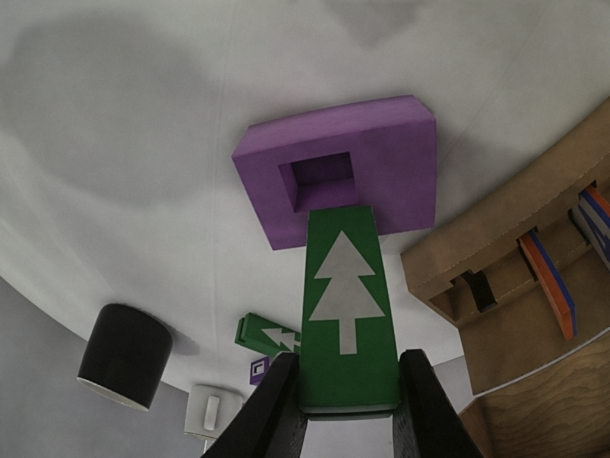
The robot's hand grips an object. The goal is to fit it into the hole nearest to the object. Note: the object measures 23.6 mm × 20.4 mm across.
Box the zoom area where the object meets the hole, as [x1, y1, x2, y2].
[130, 88, 500, 458]
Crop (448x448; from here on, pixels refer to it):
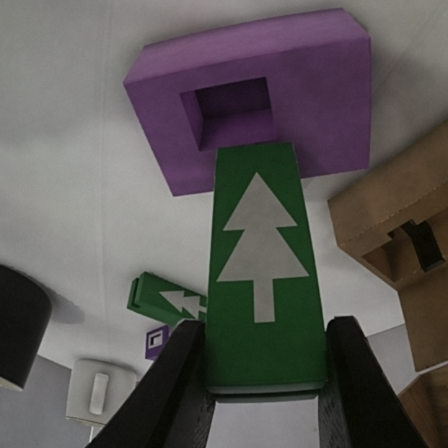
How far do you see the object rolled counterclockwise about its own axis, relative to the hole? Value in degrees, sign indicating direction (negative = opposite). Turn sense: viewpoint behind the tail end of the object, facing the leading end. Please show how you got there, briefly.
Across its leading end, its midline runs from (220, 170) to (292, 165)
Matched to the hole, that would run from (220, 173) to (292, 162)
So it's rolled about 6° clockwise
=> -6
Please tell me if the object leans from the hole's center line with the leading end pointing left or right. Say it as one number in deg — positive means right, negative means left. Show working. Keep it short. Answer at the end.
Leading end at (256, 168)
50 mm back along its center line: (264, 311)
If it were straight, that would be at (261, 311)
The difference has a component of 2.3 px right
At about 4.31 px/mm, that's 2.3 / 4.31 = 0.5 mm
Its tail end leans asin(0.5 / 50) = 1° that way, so its leading end points left
=> -1
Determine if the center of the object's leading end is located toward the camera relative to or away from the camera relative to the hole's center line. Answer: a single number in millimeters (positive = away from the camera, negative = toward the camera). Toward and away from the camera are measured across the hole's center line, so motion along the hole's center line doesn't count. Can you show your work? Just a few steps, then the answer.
Leading end at (256, 168), hole at (230, 116)
Gap along the axis ≈ 6.5 mm
Pushed straight in, it lands at (255, 155)
Its miss has a component of 39.3 px away from the camera
Scale that way ≈ 2.49 px/mm
Offset = 39.3 / 2.49 = 15.8 mm
=> 15.8
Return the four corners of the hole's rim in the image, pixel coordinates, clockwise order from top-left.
(178, 93), (265, 76), (276, 139), (199, 151)
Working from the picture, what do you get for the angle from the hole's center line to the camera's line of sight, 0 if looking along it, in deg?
33
